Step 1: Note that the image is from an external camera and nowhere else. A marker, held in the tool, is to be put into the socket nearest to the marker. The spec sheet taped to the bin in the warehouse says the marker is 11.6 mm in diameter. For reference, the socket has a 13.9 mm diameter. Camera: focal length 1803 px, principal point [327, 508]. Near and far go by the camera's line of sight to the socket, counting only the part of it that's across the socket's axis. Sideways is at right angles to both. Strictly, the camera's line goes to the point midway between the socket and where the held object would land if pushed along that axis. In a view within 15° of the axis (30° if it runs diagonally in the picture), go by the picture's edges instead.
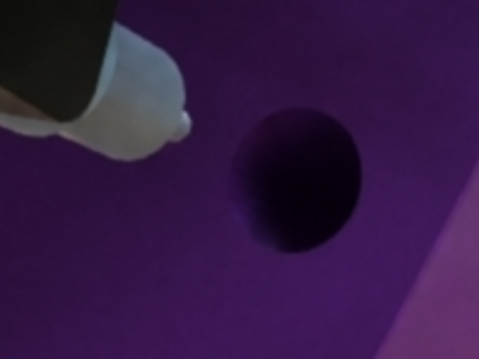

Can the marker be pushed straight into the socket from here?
Yes. It's lined up and straight, so push it straight in.
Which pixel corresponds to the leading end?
[181, 128]
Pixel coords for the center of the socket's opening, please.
[293, 180]
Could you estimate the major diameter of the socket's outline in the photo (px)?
148
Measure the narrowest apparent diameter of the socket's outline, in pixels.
131
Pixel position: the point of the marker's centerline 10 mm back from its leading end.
[125, 98]
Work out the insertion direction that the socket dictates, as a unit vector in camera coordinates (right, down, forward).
[0.38, 0.02, 0.92]
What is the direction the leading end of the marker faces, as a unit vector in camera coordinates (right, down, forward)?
[0.36, 0.03, 0.93]
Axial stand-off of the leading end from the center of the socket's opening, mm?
23.7 mm
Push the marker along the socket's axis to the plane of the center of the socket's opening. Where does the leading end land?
[294, 181]
